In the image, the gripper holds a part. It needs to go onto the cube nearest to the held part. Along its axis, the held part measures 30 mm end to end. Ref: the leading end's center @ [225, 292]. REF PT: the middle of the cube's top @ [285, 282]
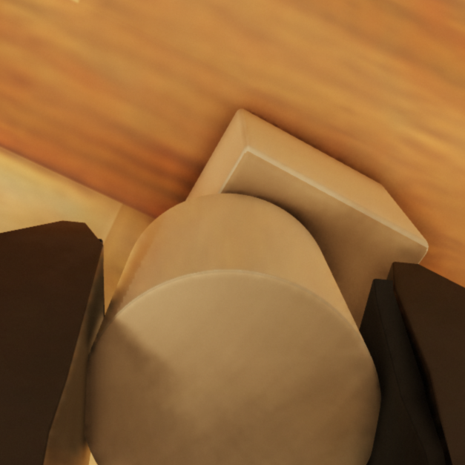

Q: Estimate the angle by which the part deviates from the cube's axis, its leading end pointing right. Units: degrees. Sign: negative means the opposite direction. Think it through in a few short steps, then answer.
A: Leading end at [225, 292]
20 mm back along its center line: [227, 362]
If it were straight, that would be at [227, 375]
The difference has a component of 1.7 px right
At about 9.01 px/mm, that's 1.7 / 9.01 = 0.2 mm
Its tail end leans asin(0.2 / 20) = 1° that way, so its leading end points left
Final answer: -1
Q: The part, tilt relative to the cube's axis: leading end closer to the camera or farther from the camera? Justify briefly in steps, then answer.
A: Leading end at [225, 292]
20 mm back along its center line: [227, 362]
If it were straight, that would be at [227, 375]
The difference has a component of 13.2 px closer to the camera
At about 7.79 px/mm, that's 13.2 / 7.79 = 1.7 mm
Its tail end leans asin(1.7 / 20) = 5° that way, so its leading end points farther from the camera
Final answer: Farther
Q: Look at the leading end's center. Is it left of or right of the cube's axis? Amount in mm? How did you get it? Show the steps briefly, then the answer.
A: Leading end at [225, 292], cube at [285, 282]
Gap along the axis ≈ 2.3 mm
Pushed straight on, it lands at [225, 285]
Its miss has a component of 60.0 px left
Scale that way ≈ 7.0 px/mm
Offset = 60.0 / 7.0 = 8.6 mm
Final answer: 8.6 mm left
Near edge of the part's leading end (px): [212, 193]
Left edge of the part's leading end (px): [124, 303]
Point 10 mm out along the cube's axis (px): [293, 317]
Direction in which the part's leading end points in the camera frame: [0.06, -0.24, 0.97]
